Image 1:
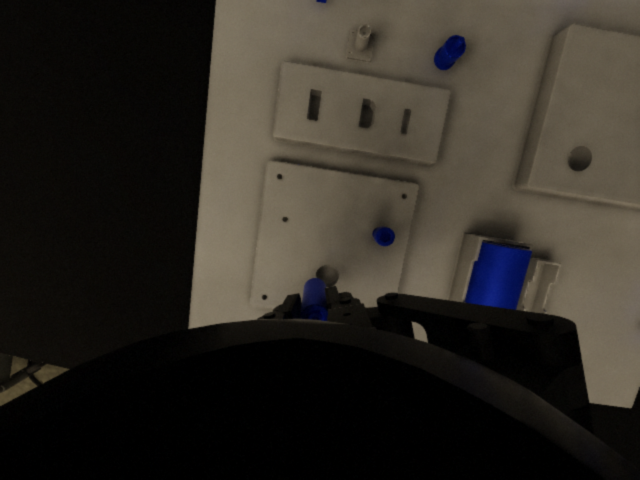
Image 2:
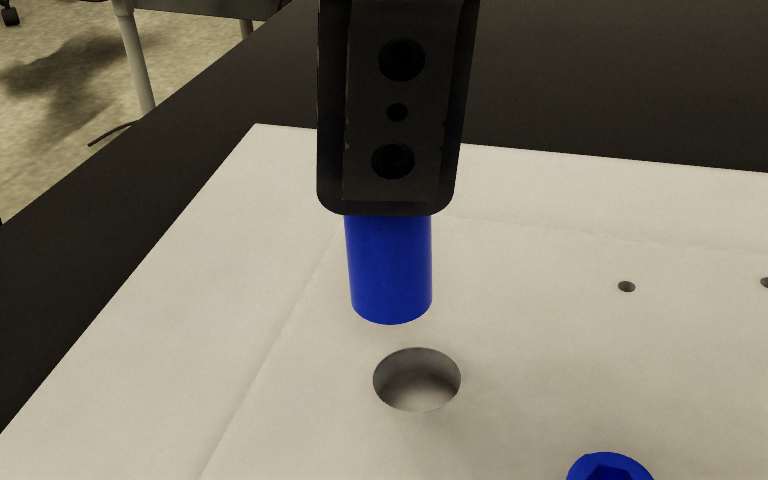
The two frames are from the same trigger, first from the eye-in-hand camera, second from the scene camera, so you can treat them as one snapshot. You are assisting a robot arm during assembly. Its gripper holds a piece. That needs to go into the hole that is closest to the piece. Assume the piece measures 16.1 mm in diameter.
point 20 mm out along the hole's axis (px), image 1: [328, 284]
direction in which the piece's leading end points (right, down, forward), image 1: [-0.02, -0.14, 0.99]
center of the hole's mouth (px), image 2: [416, 377]
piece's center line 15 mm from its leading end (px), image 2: [388, 238]
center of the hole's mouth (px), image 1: [327, 276]
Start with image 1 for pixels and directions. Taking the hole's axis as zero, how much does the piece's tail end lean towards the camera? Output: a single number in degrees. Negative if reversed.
1
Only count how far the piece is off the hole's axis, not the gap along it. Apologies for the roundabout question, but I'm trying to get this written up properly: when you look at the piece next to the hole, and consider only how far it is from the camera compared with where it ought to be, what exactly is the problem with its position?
It's too far from the camera
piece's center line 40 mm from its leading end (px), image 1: [315, 312]
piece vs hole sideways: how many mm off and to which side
9.5 mm, left
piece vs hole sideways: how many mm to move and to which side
9.5 mm, right
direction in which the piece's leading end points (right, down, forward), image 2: [0.05, 0.80, 0.60]
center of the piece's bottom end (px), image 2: [391, 298]
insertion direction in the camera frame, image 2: [0.06, 0.80, 0.60]
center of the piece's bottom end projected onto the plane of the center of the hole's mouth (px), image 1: [315, 283]
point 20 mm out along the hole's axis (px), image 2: [412, 301]
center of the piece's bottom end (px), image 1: [315, 288]
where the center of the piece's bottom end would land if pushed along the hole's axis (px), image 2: [394, 344]
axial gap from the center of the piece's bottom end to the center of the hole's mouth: 12.3 mm
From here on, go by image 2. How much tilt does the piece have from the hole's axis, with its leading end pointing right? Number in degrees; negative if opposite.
-1
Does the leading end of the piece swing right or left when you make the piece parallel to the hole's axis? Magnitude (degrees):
right, 1°
